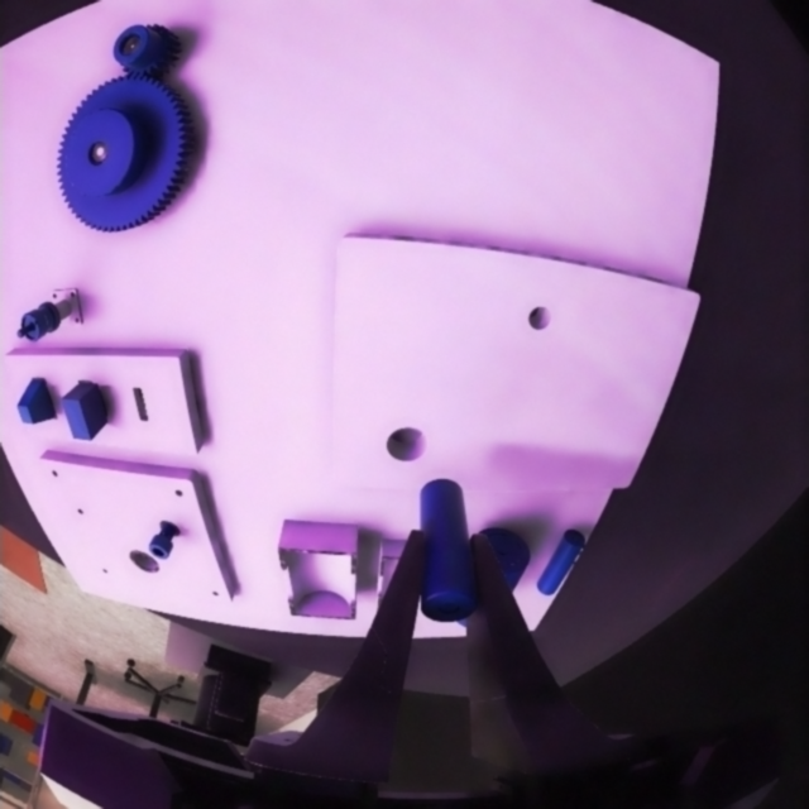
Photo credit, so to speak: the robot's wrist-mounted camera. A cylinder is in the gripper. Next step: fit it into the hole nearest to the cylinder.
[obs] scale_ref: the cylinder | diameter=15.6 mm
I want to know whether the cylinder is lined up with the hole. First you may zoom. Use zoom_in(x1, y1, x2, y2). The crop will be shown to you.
zoom_in(280, 360, 540, 620)
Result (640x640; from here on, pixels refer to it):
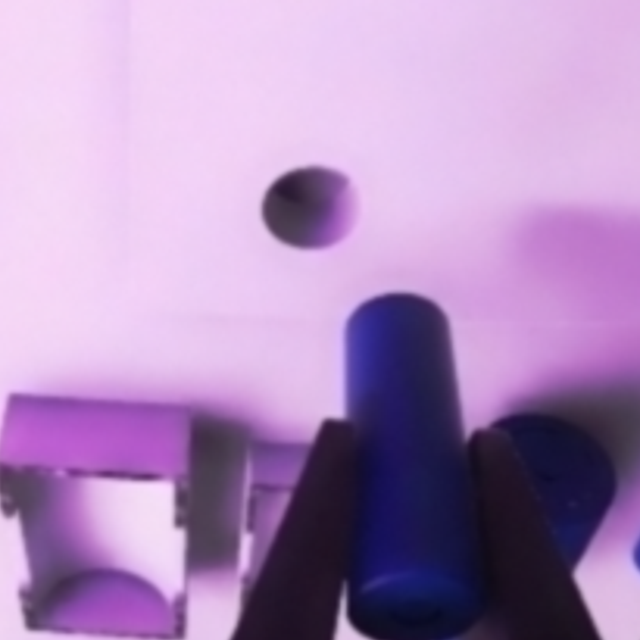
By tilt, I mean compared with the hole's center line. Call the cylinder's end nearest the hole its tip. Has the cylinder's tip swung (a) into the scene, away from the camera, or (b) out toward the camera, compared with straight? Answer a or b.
a
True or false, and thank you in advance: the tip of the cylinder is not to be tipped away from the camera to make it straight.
True
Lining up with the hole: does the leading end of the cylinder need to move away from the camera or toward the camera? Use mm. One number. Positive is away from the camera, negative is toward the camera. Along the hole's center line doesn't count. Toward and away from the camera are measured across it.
-3.2
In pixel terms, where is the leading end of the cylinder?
(397, 332)
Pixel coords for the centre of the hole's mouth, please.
(312, 209)
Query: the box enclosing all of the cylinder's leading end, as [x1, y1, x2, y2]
[343, 290, 450, 371]
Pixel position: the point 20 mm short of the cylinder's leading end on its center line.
(404, 430)
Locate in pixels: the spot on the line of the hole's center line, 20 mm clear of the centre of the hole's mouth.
(320, 285)
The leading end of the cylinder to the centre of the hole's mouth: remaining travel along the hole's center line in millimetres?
29.2 mm
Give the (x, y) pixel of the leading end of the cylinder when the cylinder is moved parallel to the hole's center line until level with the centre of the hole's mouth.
(376, 215)
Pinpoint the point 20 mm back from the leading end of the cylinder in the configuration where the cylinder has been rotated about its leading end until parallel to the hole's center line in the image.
(415, 433)
